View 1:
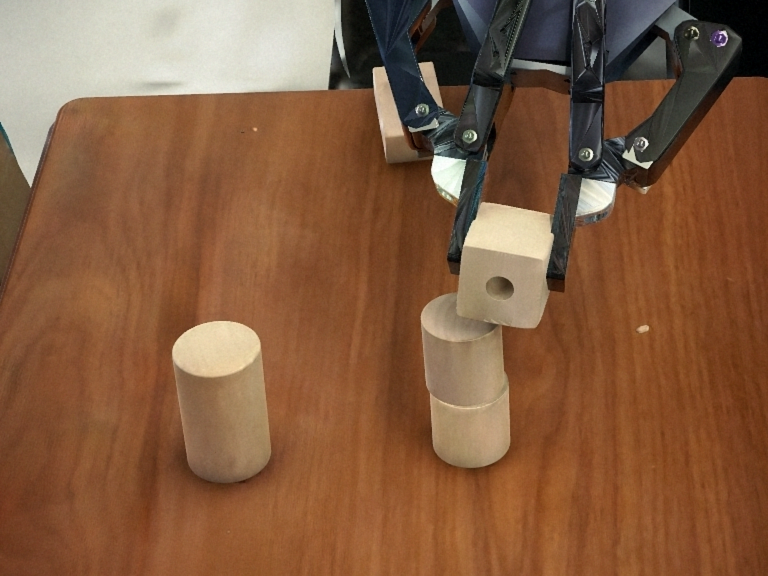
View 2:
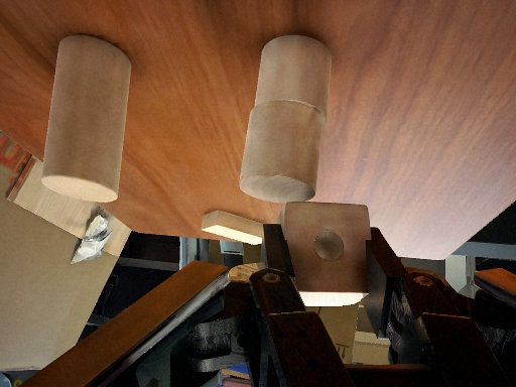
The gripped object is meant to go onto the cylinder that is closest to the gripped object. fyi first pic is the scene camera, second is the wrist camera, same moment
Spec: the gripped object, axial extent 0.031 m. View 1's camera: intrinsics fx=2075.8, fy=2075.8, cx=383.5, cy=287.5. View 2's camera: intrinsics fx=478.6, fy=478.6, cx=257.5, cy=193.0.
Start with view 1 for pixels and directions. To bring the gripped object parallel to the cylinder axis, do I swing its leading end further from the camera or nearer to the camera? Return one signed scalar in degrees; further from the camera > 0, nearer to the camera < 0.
1
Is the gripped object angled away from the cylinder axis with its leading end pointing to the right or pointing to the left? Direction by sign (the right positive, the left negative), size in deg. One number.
-6
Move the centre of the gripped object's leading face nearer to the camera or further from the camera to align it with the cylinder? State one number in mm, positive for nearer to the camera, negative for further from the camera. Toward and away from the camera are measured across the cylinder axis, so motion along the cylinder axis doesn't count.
-3
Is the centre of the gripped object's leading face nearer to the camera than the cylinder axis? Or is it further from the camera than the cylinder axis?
Nearer
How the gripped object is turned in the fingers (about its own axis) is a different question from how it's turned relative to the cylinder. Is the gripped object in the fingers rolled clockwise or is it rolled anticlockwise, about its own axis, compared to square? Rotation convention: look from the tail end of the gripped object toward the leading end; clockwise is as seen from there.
Clockwise
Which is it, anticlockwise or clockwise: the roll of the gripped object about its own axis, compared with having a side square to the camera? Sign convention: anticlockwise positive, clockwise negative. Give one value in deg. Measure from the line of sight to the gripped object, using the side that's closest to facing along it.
-8
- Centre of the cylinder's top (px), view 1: x=460, y=315
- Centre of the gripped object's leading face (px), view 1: x=504, y=301
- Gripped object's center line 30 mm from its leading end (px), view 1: x=511, y=231
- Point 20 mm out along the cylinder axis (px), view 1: x=458, y=270
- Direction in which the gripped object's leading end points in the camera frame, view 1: [-0.05, 0.81, 0.59]
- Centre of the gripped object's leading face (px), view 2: x=317, y=215
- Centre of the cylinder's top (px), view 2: x=277, y=190
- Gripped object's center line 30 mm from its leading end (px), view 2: x=320, y=298
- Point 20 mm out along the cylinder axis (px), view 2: x=271, y=243
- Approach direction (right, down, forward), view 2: [0.12, -0.94, 0.33]
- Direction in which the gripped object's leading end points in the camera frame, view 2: [0.01, -0.93, 0.37]
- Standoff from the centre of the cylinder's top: 8 mm
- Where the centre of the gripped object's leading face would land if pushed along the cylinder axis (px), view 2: x=319, y=195
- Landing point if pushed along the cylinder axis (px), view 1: x=504, y=318
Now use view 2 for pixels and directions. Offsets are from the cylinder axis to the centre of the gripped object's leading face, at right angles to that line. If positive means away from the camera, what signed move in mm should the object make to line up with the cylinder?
-1 mm
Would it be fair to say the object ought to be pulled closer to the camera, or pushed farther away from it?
pulled
